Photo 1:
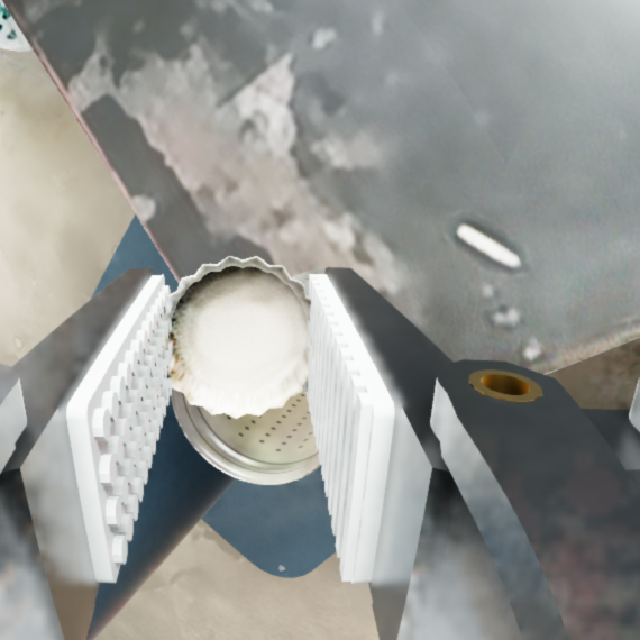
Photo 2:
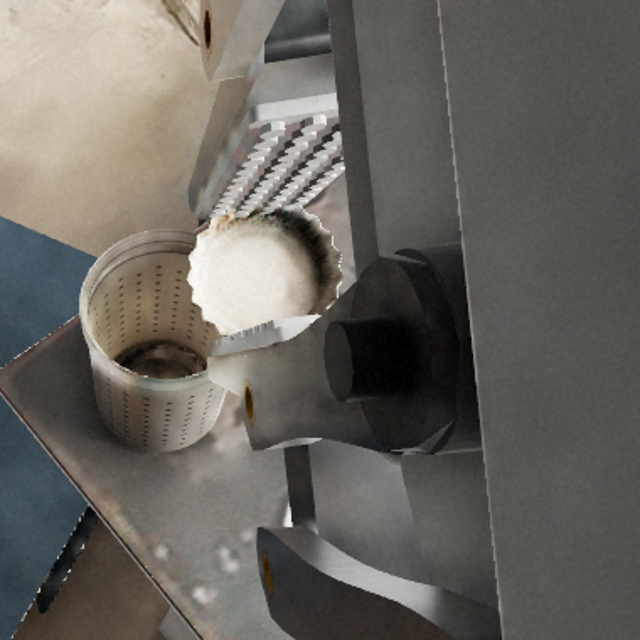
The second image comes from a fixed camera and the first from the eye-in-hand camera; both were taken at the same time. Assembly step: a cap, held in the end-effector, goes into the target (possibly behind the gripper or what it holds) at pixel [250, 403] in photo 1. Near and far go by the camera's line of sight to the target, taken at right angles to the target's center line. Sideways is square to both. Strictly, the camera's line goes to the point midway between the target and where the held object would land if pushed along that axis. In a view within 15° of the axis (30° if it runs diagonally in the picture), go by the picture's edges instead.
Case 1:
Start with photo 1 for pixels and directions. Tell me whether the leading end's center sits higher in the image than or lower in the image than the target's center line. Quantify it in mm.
12.1 mm higher
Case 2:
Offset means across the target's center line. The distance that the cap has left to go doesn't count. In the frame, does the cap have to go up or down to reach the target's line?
It has to go down in the frame.
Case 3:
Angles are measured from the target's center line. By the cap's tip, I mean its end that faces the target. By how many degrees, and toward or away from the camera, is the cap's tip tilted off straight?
16.7 degrees, away from the camera.
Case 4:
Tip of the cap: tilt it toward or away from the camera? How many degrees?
Toward, 16.7°
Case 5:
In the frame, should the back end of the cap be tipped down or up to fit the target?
up
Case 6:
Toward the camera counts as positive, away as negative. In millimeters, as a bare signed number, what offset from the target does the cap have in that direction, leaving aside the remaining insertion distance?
13.3
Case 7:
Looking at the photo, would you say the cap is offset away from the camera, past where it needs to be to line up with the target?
No
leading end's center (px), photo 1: (239, 330)
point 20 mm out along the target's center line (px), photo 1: (203, 447)
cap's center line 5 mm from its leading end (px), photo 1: (239, 339)
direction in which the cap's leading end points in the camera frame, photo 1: [0.00, -0.49, 0.87]
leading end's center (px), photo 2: (258, 276)
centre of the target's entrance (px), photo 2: (166, 301)
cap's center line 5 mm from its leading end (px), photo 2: (263, 272)
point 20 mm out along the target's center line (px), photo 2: (171, 247)
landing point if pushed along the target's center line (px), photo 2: (251, 295)
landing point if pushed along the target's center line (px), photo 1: (256, 319)
